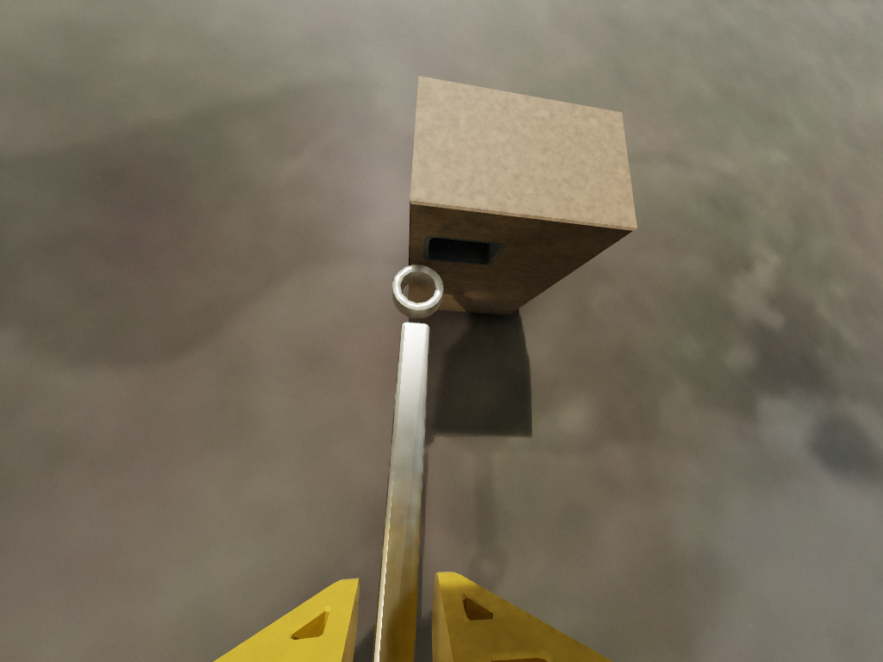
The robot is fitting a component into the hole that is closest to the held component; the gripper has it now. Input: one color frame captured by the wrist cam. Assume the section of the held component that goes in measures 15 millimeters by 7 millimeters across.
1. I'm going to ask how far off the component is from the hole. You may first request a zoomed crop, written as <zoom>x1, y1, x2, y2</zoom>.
<zoom>250, 160, 530, 440</zoom>
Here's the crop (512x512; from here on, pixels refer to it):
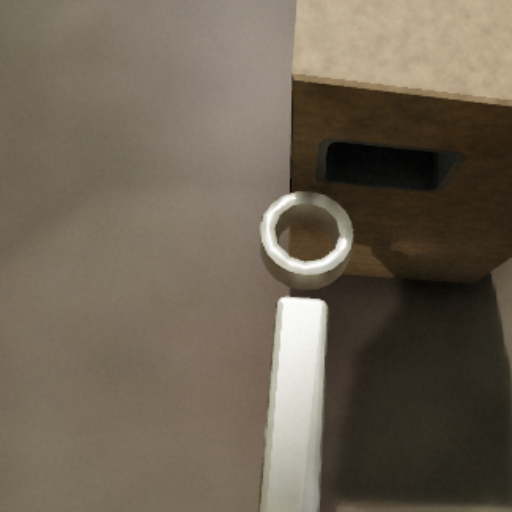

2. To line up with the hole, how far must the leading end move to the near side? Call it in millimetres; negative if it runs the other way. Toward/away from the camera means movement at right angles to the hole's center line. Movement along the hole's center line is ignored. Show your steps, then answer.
Leading end at x=309, y=200, hole at x=386, y=168
Gap along the axis ≈ 5.6 mm
Pushed straight in, it lands at x=310, y=169
Its miss has a component of 4.6 px to the far side
Scale that way ≈ 3.01 px/mm
Offset = 4.6 / 3.01 = 1.5 mm
Final answer: 1.5

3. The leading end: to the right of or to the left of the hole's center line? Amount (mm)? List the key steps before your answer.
Leading end at x=309, y=200, hole at x=386, y=168
Gap along the axis ≈ 5.6 mm
Pushed straight in, it lands at x=310, y=169
Its miss has a component of 76.0 px left
Scale that way ≈ 5.99 px/mm
Offset = 76.0 / 5.99 = 12.7 mm
Final answer: left, 12.7 mm

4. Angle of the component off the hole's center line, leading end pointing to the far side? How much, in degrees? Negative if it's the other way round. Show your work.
If it were straight, the component would be seen about 65° from end-on
It's seen about 59° from end-on
Its rear end leans 65 - 59 = 6° to the near side, so its leading end points to the far side
Final answer: 6

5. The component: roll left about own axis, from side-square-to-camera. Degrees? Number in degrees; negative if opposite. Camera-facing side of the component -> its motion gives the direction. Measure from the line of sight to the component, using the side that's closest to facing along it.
-1

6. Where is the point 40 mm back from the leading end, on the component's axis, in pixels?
x=292, y=451

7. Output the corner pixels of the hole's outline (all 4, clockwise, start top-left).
x=328, y=140, x=459, y=154, x=435, y=191, x=322, y=180

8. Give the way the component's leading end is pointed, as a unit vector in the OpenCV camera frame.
[0.03, -0.95, 0.32]

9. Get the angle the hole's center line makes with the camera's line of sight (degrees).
61°

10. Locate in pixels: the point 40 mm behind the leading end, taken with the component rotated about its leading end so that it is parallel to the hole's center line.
x=294, y=451
